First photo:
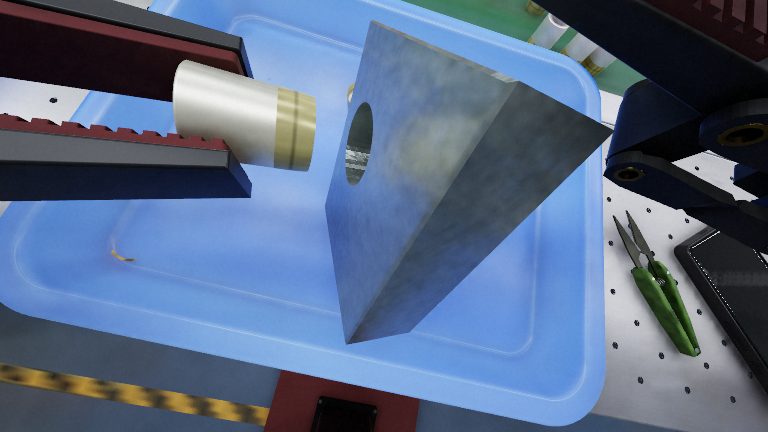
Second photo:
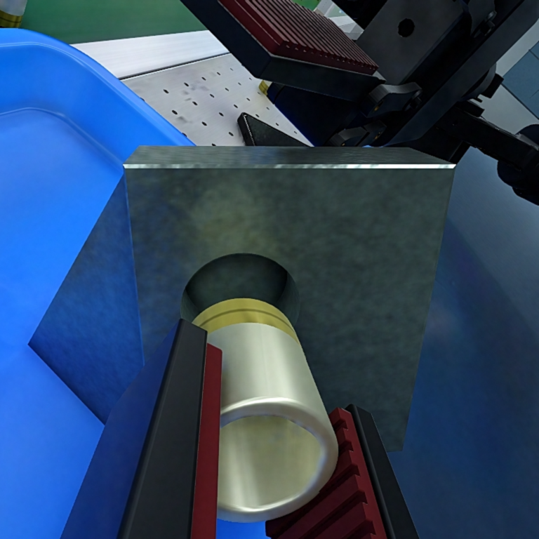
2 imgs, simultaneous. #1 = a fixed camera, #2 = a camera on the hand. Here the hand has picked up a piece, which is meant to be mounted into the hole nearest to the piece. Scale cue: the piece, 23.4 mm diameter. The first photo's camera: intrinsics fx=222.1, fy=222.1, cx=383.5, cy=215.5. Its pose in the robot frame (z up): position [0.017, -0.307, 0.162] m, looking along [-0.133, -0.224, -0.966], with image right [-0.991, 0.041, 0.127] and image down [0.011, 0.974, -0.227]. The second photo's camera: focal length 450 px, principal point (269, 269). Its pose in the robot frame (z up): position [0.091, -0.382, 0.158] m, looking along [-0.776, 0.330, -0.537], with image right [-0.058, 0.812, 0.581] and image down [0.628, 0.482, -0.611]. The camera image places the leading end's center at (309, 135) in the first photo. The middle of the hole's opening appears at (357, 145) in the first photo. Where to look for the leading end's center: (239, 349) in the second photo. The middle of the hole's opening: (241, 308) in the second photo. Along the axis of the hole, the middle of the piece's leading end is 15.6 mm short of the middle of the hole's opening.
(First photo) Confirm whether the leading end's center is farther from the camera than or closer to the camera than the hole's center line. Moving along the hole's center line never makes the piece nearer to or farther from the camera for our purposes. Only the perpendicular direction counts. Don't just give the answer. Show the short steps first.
The first photo: leading end at (309, 135), hole at (357, 145)
The second photo: leading end at (239, 349), hole at (241, 308)
Let g be the gap along the axis, d the offset away from the first photo's camera, and s the offset downward in the first photo
s ≈ 0.0 mm
In the first photo it looks 15.4 mm out along the axis: 0.96 g + 0.29 d = 15.4
In the second photo it looks -1.6 mm across the axis (right is positive): -0.96 d + 0.28 s = -1.6
Solving: g = 15.5 mm, d = 1.7 mm
=> farther
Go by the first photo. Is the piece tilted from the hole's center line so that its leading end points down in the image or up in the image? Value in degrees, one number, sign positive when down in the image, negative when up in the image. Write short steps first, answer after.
Leading end at (309, 135)
30 mm back along its center line: (189, 111)
If it were straight, that would be at (190, 110)
The difference has a component of 0.7 px down in the image
At about 4.08 px/mm, that's 0.7 / 4.08 = 0.2 mm
Its tail end leans asin(0.2 / 30) = 0° that way
=> 0
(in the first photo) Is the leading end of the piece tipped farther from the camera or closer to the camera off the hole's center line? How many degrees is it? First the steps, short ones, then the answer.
If it were straight, the piece would be seen about 84° from end-on
It's seen about 83° from end-on
Its tail end leans 84 - 83 = 1° closer to the camera, so its leading end points farther from the camera
=> farther, 1°
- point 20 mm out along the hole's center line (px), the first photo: (295, 132)
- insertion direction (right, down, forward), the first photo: [0.90, 0.06, 0.44]
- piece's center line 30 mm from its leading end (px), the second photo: (259, 466)
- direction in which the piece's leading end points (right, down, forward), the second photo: [-0.15, -0.39, 0.91]
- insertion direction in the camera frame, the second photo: [-0.13, -0.40, 0.91]
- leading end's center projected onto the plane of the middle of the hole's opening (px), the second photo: (235, 311)
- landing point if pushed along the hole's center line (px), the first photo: (355, 145)
